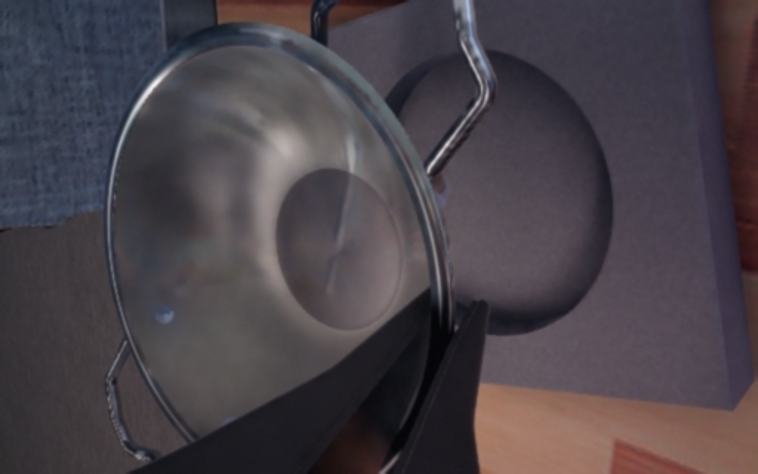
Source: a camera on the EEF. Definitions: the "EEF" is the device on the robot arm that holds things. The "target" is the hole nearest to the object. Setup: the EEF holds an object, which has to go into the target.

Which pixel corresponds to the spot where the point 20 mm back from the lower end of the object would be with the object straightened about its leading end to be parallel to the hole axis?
(271, 272)

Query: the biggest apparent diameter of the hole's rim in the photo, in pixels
293

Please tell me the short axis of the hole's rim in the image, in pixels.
241

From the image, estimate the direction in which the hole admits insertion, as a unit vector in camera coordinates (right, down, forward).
[0.65, -0.24, 0.72]

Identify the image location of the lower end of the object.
(336, 248)

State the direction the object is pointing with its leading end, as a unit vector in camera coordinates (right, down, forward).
[0.60, -0.17, 0.78]

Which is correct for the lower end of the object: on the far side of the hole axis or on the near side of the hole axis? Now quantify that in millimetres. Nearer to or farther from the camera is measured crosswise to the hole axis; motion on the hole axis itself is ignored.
7.3 mm to the far side

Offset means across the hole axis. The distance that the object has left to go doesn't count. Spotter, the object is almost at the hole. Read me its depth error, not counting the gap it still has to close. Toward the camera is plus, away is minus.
-7.3 mm

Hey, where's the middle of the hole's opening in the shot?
(473, 198)

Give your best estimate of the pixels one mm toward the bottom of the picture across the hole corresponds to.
3.7

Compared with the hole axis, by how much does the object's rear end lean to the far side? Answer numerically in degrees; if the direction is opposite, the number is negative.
-5

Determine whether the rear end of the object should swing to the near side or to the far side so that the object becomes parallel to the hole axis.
Far side

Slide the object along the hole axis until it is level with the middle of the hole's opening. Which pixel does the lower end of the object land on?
(452, 205)

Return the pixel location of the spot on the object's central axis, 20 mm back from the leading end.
(275, 265)

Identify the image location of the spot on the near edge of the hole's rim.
(602, 150)
